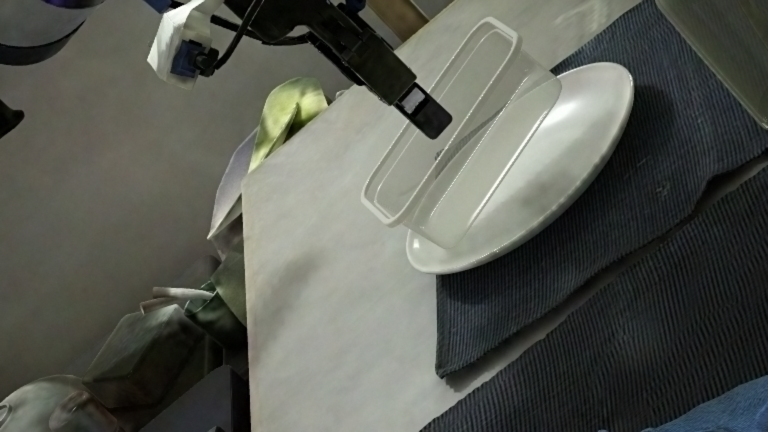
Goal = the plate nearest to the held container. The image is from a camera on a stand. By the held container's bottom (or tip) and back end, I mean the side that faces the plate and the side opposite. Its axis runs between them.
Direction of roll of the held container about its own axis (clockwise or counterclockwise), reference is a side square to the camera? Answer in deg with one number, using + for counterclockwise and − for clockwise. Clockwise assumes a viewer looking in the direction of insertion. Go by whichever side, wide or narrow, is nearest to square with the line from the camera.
1

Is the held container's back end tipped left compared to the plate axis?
Yes
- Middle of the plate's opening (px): x=517, y=164
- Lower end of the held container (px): x=495, y=157
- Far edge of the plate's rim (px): x=484, y=128
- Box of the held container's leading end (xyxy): [423, 66, 570, 253]
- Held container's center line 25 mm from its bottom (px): x=466, y=137
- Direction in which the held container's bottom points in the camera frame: [0.79, 0.52, 0.33]
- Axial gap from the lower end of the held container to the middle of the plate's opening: 15 mm
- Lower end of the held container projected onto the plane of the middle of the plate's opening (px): x=508, y=172
